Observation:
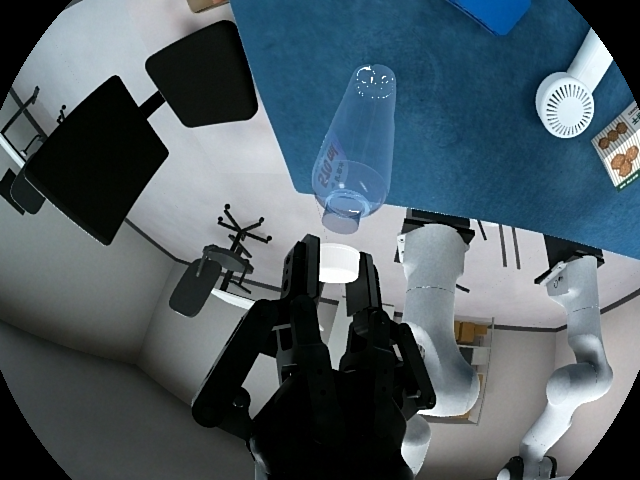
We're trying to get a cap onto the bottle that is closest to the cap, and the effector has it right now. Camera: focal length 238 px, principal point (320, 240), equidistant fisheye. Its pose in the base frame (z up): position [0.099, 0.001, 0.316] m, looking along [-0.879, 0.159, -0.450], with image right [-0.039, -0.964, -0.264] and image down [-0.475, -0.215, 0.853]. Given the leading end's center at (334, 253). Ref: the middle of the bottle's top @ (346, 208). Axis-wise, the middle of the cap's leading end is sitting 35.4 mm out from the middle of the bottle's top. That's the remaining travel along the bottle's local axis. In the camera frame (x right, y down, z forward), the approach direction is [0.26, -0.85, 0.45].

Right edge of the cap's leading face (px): (359, 256)
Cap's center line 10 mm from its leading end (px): (332, 269)
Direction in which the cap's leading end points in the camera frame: [0.10, -0.91, 0.41]
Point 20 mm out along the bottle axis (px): (340, 232)
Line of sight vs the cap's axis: 69°
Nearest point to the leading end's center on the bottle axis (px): (334, 253)
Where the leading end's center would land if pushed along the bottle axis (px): (346, 208)
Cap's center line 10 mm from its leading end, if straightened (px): (330, 268)
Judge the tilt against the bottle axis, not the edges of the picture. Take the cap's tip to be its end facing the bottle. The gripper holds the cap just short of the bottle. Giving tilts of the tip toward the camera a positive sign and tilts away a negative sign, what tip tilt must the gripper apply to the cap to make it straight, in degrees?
-3°
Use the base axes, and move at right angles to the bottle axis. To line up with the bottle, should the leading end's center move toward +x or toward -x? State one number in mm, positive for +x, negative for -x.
0.3
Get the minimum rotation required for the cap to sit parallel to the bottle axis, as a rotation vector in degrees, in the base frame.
[-9, 4, 0]
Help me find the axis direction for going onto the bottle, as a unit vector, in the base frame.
[0.00, 0.00, -1.00]
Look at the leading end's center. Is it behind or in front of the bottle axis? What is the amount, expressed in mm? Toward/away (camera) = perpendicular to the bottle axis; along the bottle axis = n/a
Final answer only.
0.3 mm behind
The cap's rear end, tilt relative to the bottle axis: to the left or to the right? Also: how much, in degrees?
10° right
